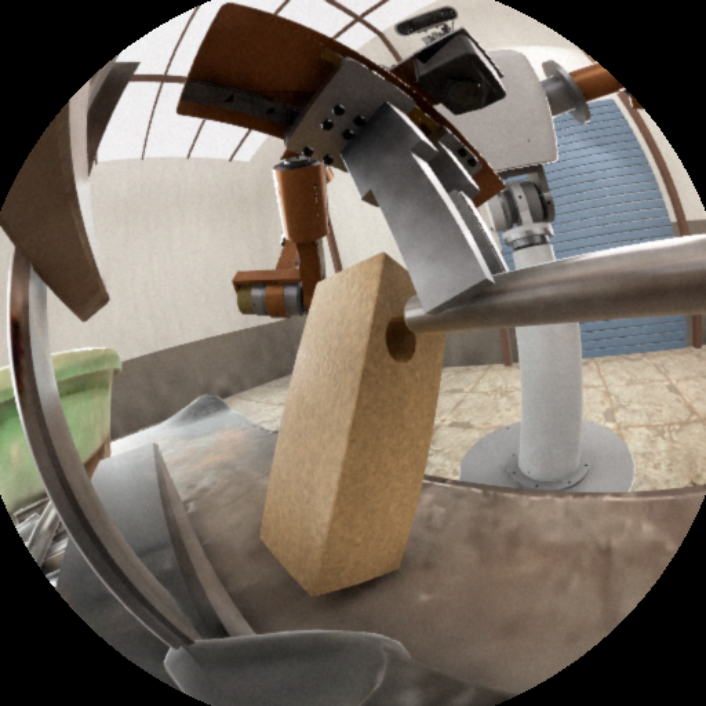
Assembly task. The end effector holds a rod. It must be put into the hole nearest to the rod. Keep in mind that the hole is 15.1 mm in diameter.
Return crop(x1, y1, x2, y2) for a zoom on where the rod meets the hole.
crop(310, 150, 610, 450)
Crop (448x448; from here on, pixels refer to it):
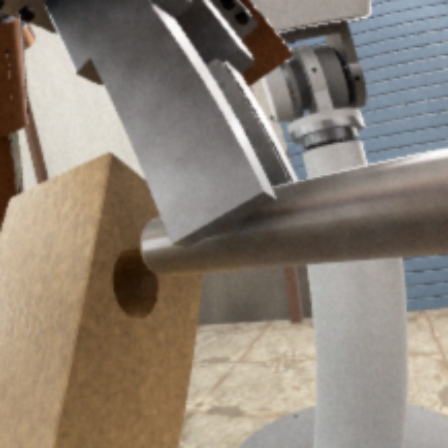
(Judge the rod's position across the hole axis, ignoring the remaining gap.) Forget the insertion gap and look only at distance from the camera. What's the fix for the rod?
Move it away from the camera.
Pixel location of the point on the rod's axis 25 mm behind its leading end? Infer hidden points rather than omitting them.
(279, 227)
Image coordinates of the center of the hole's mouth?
(137, 283)
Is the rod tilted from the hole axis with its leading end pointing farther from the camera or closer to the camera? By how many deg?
1° farther
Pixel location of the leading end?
(154, 249)
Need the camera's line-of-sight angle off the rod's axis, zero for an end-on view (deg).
54
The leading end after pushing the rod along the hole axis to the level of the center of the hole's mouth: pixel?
(121, 255)
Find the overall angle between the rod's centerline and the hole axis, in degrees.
1
